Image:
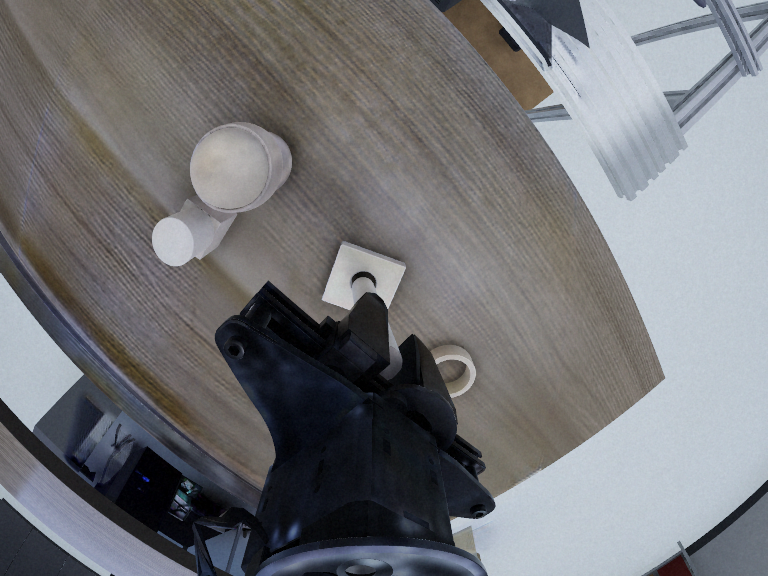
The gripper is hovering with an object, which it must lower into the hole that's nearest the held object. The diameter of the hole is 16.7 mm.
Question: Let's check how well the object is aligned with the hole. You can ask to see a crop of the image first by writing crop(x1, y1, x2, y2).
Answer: crop(310, 220, 410, 320)
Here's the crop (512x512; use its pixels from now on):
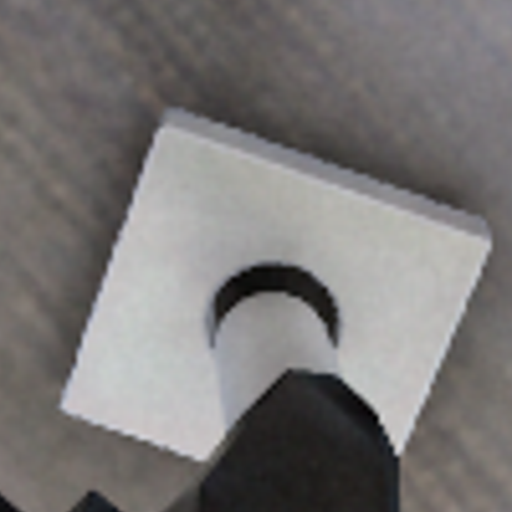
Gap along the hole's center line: 3.5 mm
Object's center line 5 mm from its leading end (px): [274, 357]

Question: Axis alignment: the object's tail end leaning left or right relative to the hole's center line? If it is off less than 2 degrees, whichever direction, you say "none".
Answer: Right
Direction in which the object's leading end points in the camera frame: [-0.13, -0.23, 0.96]
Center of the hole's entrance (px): [273, 326]
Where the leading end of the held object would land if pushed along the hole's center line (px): [272, 338]

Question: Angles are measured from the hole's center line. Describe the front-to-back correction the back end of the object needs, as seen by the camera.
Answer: Leaning away from the camera
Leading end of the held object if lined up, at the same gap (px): [272, 336]
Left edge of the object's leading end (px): [214, 343]

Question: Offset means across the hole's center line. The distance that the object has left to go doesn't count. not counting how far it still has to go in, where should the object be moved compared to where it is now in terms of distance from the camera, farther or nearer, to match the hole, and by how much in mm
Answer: nearer, 1.7 mm

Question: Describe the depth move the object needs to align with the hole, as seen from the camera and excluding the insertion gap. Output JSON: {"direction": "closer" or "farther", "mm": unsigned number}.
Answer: {"direction": "closer", "mm": 1.7}
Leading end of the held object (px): [271, 348]
